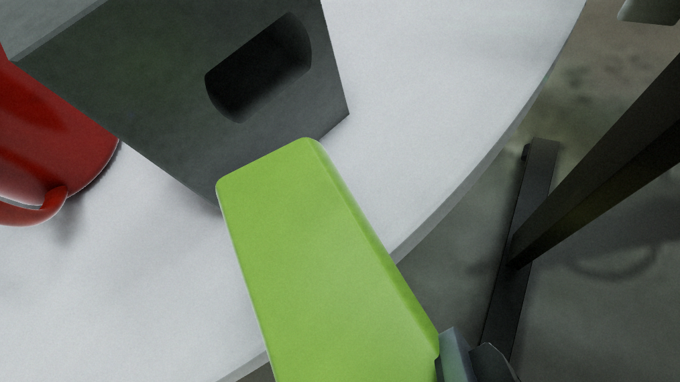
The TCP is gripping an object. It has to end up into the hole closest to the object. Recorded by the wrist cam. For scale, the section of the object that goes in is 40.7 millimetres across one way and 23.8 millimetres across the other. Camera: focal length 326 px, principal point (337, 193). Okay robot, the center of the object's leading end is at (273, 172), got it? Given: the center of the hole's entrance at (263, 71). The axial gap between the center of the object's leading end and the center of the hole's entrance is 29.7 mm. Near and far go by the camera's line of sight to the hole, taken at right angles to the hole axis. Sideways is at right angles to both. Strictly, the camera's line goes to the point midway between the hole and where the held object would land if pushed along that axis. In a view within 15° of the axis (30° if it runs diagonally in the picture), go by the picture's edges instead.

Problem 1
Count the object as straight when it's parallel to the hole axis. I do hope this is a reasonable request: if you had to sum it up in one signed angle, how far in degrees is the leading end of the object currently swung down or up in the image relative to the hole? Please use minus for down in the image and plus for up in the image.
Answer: +16°
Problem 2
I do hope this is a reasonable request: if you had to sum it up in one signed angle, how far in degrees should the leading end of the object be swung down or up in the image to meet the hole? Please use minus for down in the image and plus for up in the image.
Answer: -16°
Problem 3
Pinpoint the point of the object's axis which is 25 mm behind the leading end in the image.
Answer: (302, 238)
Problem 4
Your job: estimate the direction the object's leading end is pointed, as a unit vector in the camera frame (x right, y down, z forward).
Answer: [-0.43, -0.82, 0.37]
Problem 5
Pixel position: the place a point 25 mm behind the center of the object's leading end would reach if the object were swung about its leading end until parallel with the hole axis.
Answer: (319, 223)
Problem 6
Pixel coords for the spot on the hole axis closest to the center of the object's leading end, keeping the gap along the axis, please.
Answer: (314, 115)
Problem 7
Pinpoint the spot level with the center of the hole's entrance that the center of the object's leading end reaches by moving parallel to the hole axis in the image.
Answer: (228, 124)
